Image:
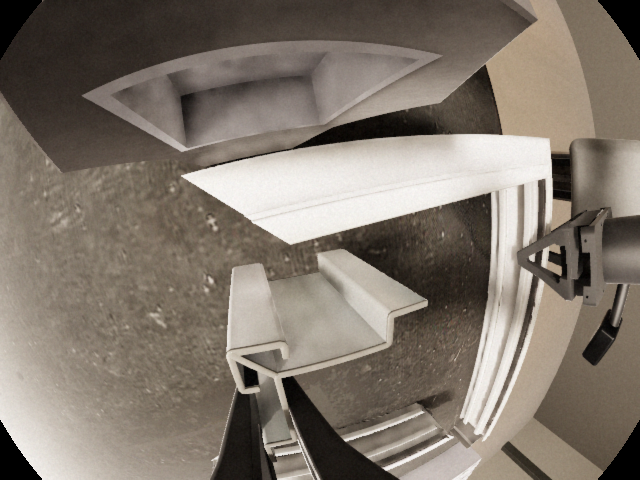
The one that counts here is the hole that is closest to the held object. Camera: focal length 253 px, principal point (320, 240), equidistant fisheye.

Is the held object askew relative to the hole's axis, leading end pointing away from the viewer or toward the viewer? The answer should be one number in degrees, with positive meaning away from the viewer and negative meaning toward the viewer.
1.4
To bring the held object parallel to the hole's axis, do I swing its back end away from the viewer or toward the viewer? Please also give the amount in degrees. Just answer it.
away, 1.4°
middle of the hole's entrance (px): (261, 109)
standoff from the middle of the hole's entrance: 51 mm
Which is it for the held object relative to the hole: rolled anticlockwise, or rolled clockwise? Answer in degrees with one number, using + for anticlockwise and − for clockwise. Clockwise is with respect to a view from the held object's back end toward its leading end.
0.2
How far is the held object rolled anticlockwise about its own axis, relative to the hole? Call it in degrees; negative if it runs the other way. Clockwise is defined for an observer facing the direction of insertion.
0.2
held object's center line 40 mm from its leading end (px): (317, 375)
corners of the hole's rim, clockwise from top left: (109, 94), (419, 59), (320, 123), (187, 148)
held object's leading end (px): (305, 281)
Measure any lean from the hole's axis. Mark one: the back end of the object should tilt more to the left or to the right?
right
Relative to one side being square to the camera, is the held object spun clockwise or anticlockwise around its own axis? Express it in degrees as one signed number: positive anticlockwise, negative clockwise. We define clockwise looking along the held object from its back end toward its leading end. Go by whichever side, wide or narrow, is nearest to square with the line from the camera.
-11.5
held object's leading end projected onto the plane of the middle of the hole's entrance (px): (272, 114)
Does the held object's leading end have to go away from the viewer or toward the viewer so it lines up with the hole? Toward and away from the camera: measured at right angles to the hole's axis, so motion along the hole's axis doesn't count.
toward
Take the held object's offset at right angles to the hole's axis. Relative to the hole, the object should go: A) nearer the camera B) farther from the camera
A
